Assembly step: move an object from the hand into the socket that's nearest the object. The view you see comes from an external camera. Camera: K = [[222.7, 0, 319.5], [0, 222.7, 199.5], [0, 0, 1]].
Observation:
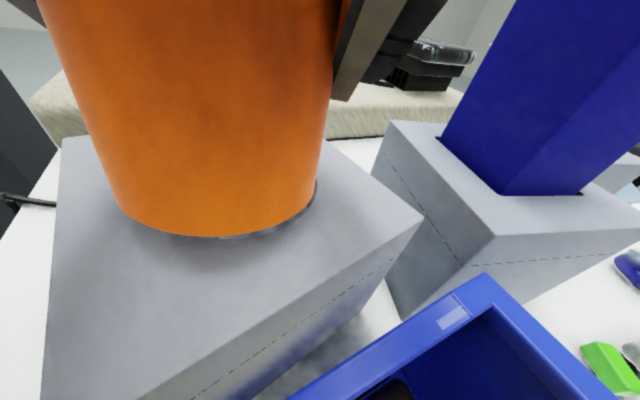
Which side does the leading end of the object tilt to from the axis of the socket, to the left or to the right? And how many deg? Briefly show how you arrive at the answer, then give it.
Leading end at (228, 178)
30 mm back along its center line: (220, 52)
If it were straight, that would be at (209, 53)
The difference has a component of 11.3 px to the right
At about 5.49 px/mm, that's 11.3 / 5.49 = 2.1 mm
Its rear end leans asin(2.1 / 30) = 4° that way, so its leading end points to the left
Answer: 4° left
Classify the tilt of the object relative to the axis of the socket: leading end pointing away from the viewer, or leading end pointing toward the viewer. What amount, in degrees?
8° toward
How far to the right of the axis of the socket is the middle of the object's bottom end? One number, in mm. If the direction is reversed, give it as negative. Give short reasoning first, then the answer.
Leading end at (228, 178), socket at (241, 177)
Gap along the axis ≈ 8.2 mm
Pushed straight in, it lands at (231, 199)
Its miss has a component of 12.5 px to the left
Scale that way ≈ 3.27 px/mm
Offset = 12.5 / 3.27 = 3.8 mm
Answer: -3.8
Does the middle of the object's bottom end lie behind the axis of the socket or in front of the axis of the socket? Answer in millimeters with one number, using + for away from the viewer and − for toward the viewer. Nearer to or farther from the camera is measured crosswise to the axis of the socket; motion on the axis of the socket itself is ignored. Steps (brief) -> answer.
Leading end at (228, 178), socket at (241, 177)
Gap along the axis ≈ 8.2 mm
Pushed straight in, it lands at (231, 199)
Its miss has a component of 21.7 px toward the viewer
Scale that way ≈ 1.97 px/mm
Offset = 21.7 / 1.97 = 11.0 mm
Answer: -11.0
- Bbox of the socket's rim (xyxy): [149, 139, 316, 238]
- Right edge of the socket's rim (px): (313, 171)
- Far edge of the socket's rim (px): (235, 139)
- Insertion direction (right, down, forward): [-0.15, 0.73, 0.67]
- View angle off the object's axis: 61°
